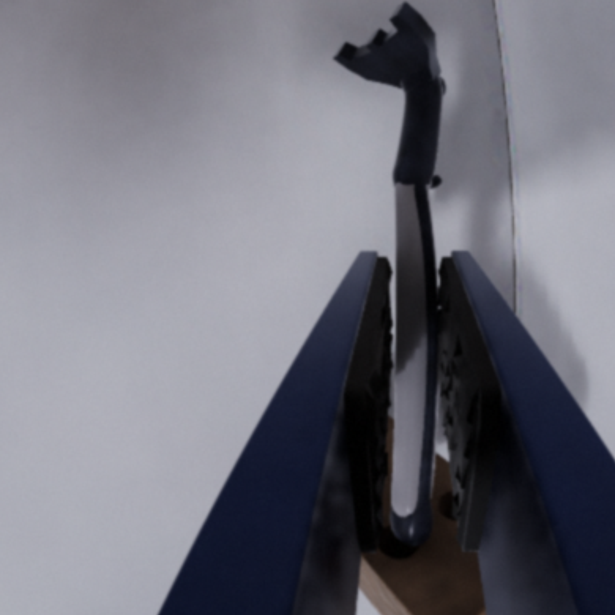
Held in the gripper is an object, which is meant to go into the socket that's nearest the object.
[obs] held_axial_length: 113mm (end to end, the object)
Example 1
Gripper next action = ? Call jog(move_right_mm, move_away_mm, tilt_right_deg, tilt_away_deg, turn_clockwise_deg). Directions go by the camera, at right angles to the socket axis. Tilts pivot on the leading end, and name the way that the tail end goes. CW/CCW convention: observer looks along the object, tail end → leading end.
jog(-3.5, 0.9, -8, -12, 0)
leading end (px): (411, 536)
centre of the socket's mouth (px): (397, 540)
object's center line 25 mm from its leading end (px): (412, 447)
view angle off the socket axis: 39°
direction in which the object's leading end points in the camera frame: [0.00, 0.99, 0.13]
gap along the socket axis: 1.8 mm
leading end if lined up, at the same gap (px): (396, 536)
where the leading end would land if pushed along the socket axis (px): (412, 541)
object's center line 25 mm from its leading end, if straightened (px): (399, 462)
